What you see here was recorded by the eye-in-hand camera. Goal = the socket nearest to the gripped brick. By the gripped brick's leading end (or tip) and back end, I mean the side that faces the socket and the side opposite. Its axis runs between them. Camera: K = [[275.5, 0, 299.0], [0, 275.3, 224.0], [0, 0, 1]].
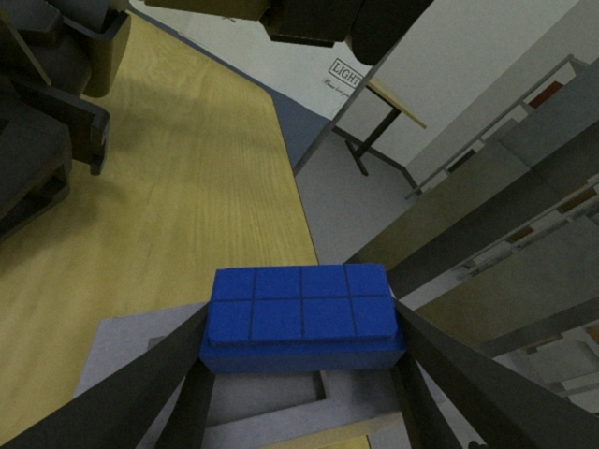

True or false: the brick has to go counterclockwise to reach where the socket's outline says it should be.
True.
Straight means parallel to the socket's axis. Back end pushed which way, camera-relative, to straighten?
Away from the camera.
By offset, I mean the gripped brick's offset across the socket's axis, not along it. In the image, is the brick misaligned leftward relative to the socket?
No
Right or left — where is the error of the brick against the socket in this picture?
Right
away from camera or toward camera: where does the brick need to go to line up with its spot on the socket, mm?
toward camera, 2.7 mm
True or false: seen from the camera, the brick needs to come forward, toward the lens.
True
